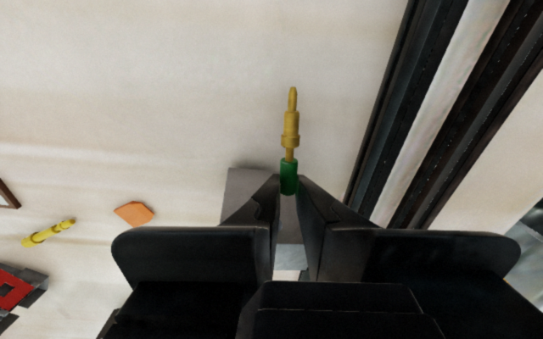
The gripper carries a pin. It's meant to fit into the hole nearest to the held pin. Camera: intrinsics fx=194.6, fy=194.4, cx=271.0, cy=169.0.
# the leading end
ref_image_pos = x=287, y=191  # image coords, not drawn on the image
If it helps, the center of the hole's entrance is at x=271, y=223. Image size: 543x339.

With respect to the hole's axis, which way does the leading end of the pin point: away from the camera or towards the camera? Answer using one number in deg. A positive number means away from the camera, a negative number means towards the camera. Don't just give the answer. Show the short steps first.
If it were straight, the pin would be seen about 53° from end-on
It's seen about 58° from end-on
Its tail end leans 58 - 53 = 5° away from the camera, so its leading end points towards the camera
=> -5
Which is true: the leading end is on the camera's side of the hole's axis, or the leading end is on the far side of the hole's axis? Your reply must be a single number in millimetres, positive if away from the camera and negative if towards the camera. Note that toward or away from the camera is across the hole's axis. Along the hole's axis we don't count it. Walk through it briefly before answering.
Leading end at x=287, y=191, hole at x=271, y=223
Gap along the axis ≈ 22.3 mm
Pushed straight in, it lands at x=279, y=218
Its miss has a component of 7.5 px away from the camera
Scale that way ≈ 1.19 px/mm
Offset = 7.5 / 1.19 = 6.3 mm
=> 6.3
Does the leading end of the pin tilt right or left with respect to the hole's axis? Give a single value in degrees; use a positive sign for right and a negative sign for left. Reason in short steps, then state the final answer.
Leading end at x=287, y=191
50 mm back along its center line: x=292, y=100
If it were straight, that would be at x=311, y=104
The difference has a component of 19.9 px left
At about 2.21 px/mm, that's 19.9 / 2.21 = 9.0 mm
Its tail end leans asin(9.0 / 50) = 10° that way, so its leading end points right
=> 10
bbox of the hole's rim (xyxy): [260, 215, 282, 233]
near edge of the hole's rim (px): x=268, y=232
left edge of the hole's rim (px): x=260, y=220
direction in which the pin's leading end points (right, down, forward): [-0.01, 0.90, 0.44]
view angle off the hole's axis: 43 degrees
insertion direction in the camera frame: [-0.17, 0.83, 0.53]
